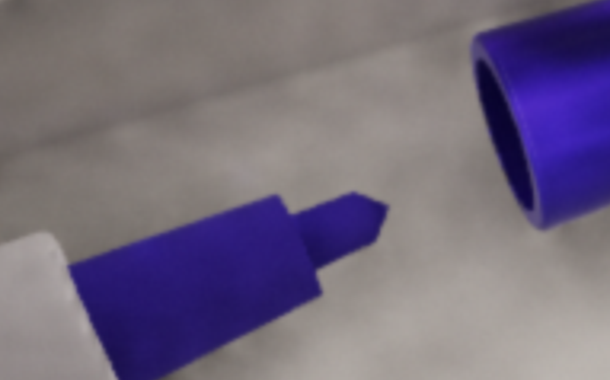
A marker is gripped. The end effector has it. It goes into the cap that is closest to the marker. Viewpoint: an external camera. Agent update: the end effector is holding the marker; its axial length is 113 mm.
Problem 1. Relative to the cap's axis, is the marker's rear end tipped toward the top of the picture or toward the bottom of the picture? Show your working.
Leading end at (390, 205)
20 mm back along its center line: (124, 319)
If it were straight, that would be at (116, 298)
The difference has a component of 22.8 px toward the bottom of the picture
At about 14.44 px/mm, that's 22.8 / 14.44 = 1.6 mm
Its rear end leans asin(1.6 / 20) = 5° that way, so its leading end points toward the top of the picture
So: down
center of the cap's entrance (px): (505, 134)
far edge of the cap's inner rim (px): (493, 139)
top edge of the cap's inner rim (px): (478, 57)
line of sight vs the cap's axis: 81°
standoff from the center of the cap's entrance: 9.7 mm
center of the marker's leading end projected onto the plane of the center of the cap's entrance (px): (516, 163)
